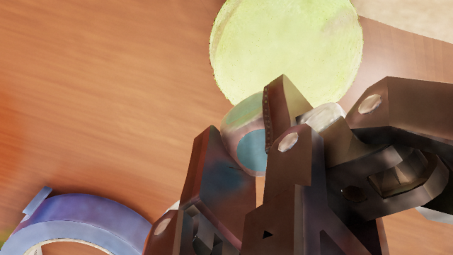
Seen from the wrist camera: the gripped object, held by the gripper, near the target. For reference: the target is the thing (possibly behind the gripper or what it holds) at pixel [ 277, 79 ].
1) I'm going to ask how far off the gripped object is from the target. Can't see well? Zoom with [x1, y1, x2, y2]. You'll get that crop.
[160, 20, 350, 210]
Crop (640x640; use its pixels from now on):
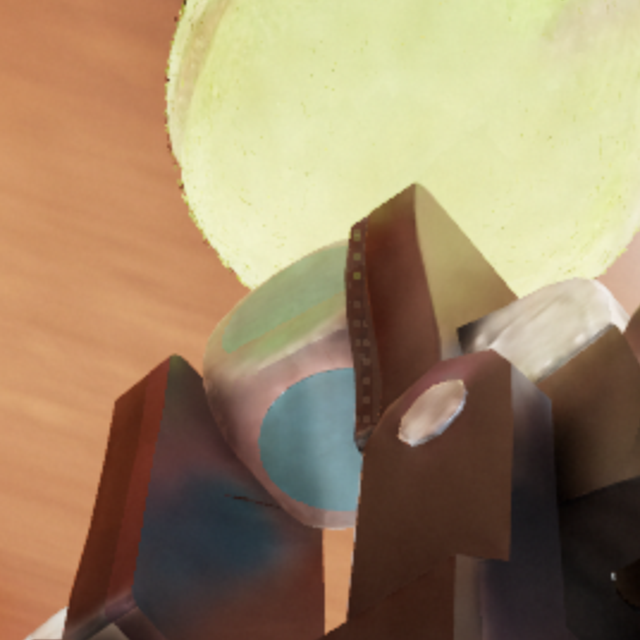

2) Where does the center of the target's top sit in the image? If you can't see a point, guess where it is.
(395, 202)

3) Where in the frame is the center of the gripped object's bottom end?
(353, 327)

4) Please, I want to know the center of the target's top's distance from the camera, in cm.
19.5 cm

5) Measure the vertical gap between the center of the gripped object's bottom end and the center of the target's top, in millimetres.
31.6 mm

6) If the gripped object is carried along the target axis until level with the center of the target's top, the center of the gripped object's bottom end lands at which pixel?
(385, 185)

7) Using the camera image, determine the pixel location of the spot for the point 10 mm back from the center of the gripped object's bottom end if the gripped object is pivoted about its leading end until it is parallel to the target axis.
(341, 382)

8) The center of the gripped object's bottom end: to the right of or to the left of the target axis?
left

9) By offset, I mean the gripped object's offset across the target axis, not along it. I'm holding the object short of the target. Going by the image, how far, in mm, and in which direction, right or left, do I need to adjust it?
1.5 mm, right

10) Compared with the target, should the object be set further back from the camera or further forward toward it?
Further back

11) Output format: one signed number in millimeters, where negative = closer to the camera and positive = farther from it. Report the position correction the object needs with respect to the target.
1.7

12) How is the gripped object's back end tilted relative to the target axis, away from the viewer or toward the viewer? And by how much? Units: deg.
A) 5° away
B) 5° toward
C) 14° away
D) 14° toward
B

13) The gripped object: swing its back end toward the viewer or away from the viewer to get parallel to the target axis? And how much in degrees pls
away, 5°

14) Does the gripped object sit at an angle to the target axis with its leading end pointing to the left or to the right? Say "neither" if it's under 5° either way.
neither

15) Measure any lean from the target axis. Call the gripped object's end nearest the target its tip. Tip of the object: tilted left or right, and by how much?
Left by 4°
